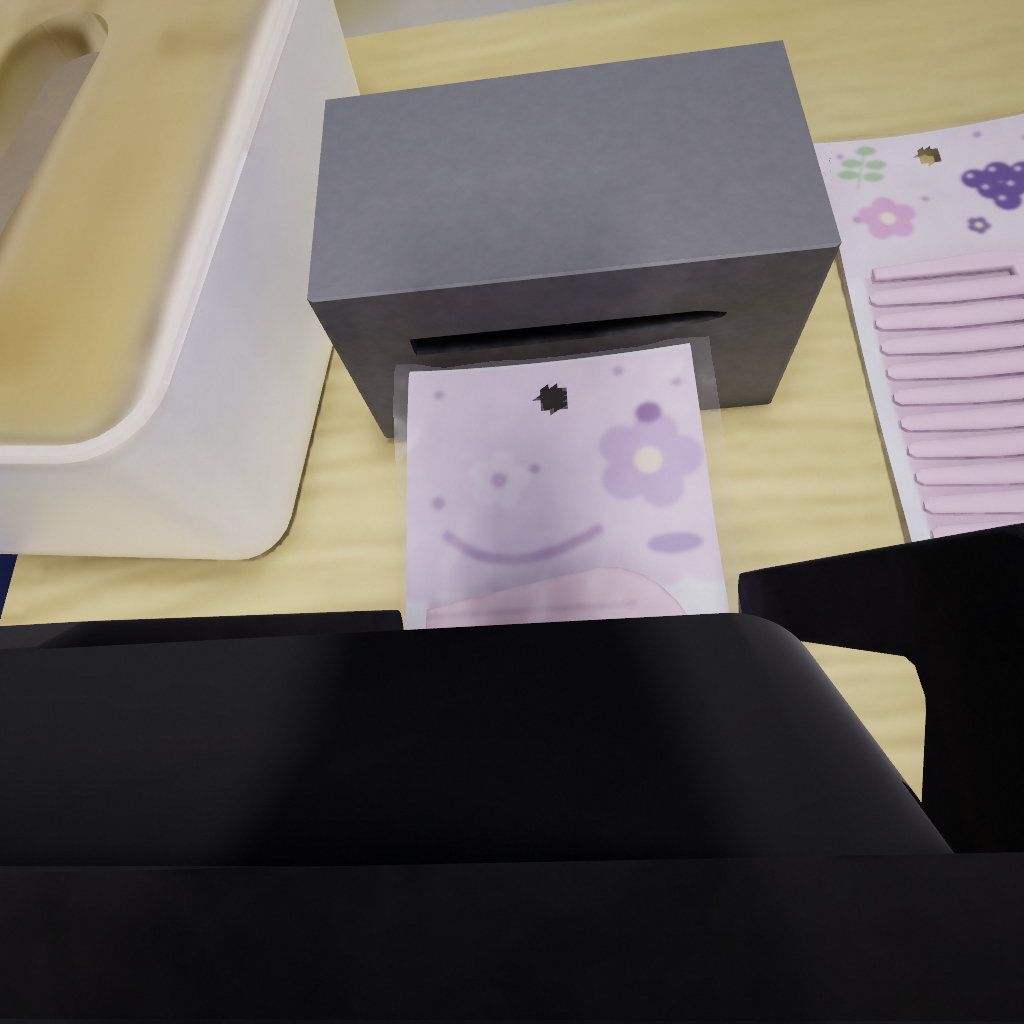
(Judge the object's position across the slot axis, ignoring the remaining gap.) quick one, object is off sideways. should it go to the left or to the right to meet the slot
to the right
